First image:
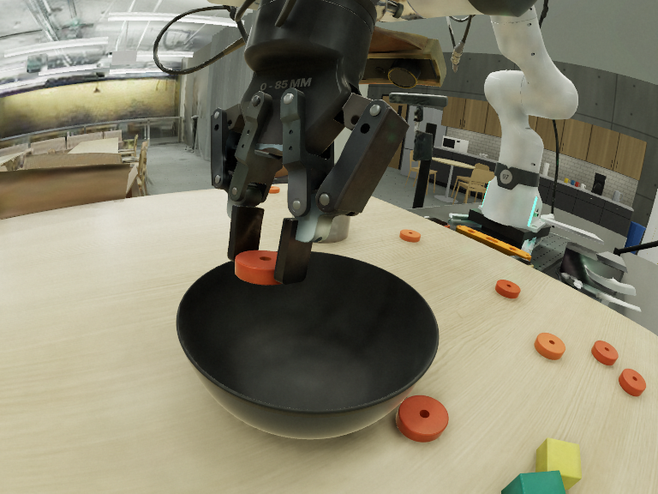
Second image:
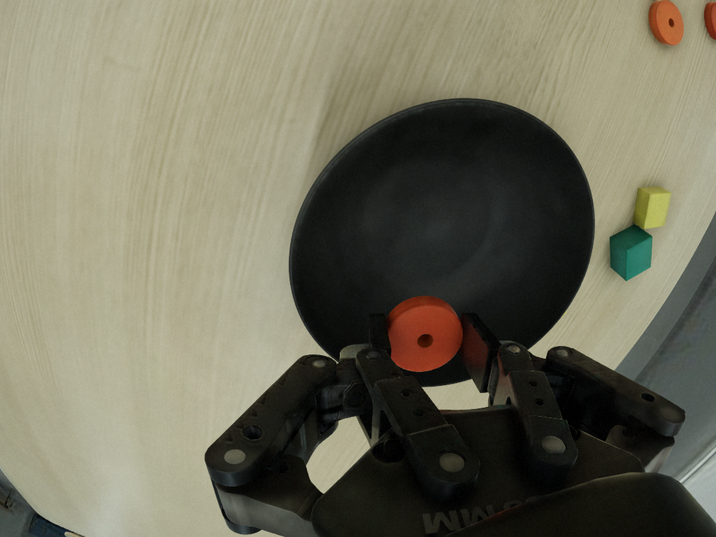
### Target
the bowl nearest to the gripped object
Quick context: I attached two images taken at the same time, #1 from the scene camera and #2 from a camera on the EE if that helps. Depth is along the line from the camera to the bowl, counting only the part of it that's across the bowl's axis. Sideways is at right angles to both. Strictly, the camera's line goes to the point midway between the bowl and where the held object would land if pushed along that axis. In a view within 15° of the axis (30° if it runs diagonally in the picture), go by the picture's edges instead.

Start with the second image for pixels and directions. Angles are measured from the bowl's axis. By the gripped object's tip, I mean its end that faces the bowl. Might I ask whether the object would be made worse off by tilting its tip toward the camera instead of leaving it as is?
No

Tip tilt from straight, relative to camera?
8.5° away from the camera.

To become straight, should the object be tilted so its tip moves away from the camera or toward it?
It should be tilted so its tip moves toward the camera.

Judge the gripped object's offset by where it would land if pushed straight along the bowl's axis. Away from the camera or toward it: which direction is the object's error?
Away from the camera.

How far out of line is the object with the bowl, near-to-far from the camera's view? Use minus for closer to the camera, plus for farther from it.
+5.2 mm

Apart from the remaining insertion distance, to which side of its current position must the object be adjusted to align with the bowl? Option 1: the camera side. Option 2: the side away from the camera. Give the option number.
1

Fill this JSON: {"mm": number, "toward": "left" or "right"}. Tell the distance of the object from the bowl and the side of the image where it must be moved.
{"mm": 29.5, "toward": "right"}

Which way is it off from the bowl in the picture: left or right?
Left
